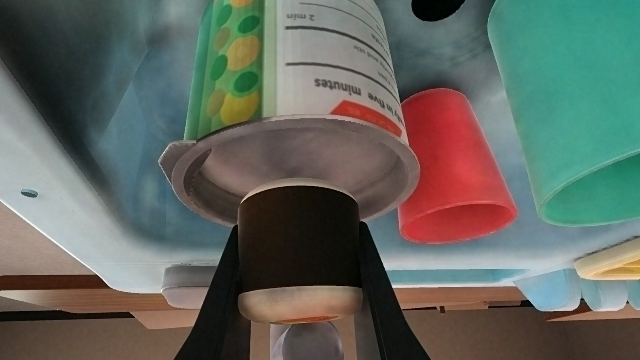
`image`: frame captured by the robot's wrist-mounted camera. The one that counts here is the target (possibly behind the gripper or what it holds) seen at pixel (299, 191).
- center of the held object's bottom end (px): (298, 197)
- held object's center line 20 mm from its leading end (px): (301, 268)
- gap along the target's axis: 1 mm
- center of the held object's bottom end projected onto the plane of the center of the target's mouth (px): (298, 194)
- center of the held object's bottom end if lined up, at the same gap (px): (299, 194)

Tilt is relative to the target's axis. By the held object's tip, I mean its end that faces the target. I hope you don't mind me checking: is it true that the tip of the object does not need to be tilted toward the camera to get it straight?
Yes

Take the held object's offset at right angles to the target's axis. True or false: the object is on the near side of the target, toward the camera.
False

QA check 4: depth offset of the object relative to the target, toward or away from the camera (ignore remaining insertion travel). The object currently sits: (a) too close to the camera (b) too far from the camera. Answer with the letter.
b
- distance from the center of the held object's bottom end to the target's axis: 2 mm
